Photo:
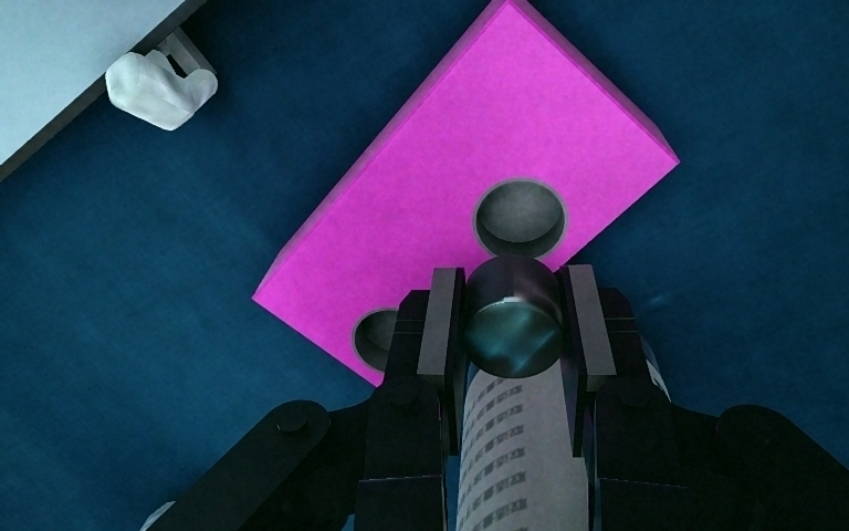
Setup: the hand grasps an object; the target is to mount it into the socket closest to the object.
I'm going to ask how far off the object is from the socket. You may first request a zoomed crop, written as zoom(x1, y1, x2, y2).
zoom(390, 140, 680, 430)
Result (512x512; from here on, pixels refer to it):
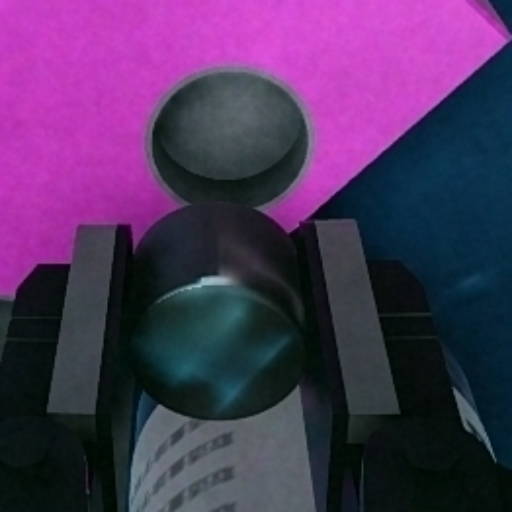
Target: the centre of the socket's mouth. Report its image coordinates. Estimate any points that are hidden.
(229, 144)
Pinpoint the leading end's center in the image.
(215, 270)
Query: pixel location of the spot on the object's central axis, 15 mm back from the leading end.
(217, 341)
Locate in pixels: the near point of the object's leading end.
(211, 200)
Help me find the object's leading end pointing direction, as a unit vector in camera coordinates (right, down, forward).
[0.09, -0.55, 0.83]
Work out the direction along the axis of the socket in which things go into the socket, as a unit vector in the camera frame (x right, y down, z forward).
[0.10, -0.49, 0.87]
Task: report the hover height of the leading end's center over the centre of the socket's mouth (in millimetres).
24.0 mm
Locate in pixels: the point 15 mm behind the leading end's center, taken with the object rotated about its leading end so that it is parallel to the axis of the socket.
(216, 334)
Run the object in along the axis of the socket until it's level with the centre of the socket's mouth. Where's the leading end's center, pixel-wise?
(212, 187)
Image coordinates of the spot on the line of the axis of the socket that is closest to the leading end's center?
(233, 223)
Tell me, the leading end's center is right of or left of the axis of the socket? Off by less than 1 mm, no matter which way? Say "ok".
Left
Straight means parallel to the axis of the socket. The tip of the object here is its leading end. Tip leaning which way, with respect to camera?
Toward the camera.
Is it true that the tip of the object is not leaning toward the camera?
No
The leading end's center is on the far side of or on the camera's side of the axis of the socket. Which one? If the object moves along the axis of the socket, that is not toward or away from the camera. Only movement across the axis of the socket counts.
Far side
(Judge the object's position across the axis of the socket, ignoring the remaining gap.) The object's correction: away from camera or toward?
Toward the camera.
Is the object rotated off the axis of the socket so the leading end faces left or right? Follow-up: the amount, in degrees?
0 deg
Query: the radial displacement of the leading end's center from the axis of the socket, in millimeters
7.7 mm
